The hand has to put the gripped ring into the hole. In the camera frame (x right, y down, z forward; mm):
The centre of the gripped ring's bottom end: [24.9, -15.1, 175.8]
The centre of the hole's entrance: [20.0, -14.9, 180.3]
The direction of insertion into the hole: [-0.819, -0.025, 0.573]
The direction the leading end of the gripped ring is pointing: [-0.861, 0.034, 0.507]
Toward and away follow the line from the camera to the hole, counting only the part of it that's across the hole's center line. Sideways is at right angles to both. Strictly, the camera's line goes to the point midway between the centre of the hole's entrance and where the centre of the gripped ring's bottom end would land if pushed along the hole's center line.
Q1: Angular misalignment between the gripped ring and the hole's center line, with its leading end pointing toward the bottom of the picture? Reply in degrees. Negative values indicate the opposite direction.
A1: 3

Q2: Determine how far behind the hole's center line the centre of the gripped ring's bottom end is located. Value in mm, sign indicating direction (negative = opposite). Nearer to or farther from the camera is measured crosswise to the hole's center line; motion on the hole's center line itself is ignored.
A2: -0.9

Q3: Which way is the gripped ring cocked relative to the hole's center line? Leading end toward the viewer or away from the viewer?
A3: Toward
